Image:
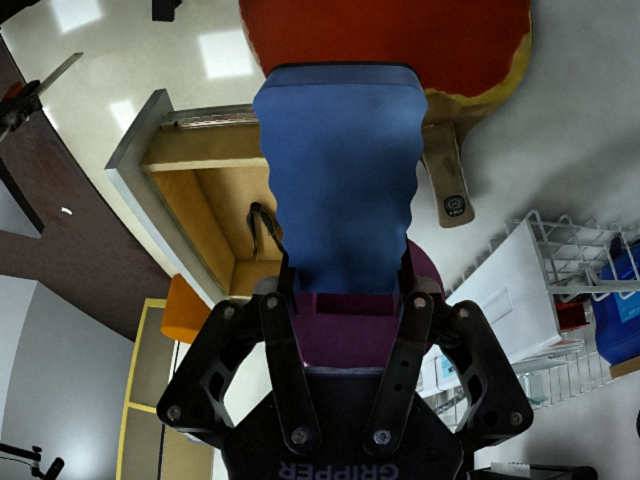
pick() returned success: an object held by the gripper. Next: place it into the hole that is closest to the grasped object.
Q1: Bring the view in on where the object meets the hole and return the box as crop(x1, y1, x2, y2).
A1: crop(120, 20, 510, 410)
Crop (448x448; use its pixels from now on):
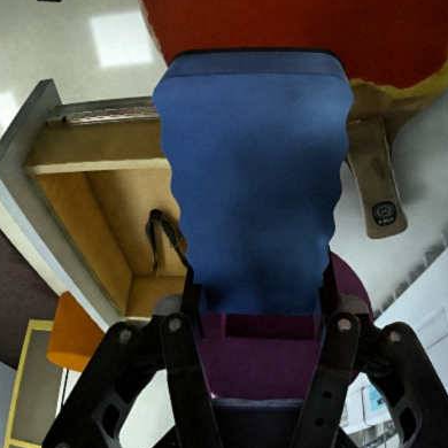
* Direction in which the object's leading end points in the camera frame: [0.07, 0.66, 0.75]
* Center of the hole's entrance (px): (277,316)
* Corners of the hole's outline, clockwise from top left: (223,292), (331,295), (333,340), (218,336)
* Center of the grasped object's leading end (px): (259,295)
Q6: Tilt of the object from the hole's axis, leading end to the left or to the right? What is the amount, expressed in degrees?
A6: 1.2° right
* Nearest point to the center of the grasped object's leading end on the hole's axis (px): (279,300)
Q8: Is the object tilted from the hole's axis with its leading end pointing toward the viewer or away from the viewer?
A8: Toward
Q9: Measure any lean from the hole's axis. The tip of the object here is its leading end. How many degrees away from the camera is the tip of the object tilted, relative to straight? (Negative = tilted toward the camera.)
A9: -8.8°
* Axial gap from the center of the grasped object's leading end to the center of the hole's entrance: 18.6 mm
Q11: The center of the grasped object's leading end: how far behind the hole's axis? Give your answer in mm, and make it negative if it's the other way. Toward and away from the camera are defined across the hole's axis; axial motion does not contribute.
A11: 1.7
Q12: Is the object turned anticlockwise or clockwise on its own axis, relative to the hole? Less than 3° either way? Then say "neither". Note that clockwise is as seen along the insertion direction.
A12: neither
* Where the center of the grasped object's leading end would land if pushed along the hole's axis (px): (259,312)
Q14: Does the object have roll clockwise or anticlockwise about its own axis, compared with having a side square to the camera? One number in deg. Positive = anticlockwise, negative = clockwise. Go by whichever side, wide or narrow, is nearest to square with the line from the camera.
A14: -3.7
